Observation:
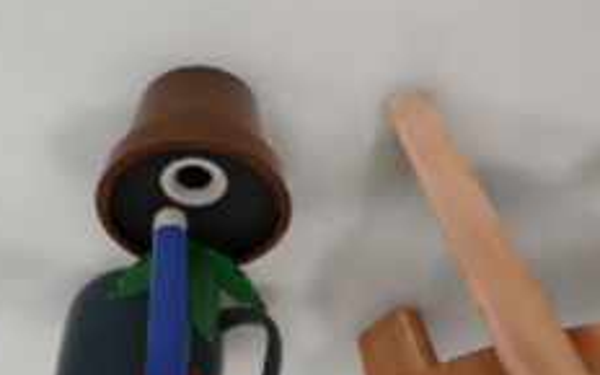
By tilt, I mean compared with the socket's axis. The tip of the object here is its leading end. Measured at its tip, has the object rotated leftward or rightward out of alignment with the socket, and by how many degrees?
Leftward, 4°
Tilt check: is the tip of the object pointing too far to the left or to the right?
left
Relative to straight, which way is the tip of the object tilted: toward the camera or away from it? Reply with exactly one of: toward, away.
toward
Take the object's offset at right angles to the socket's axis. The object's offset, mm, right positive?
-6.4 mm
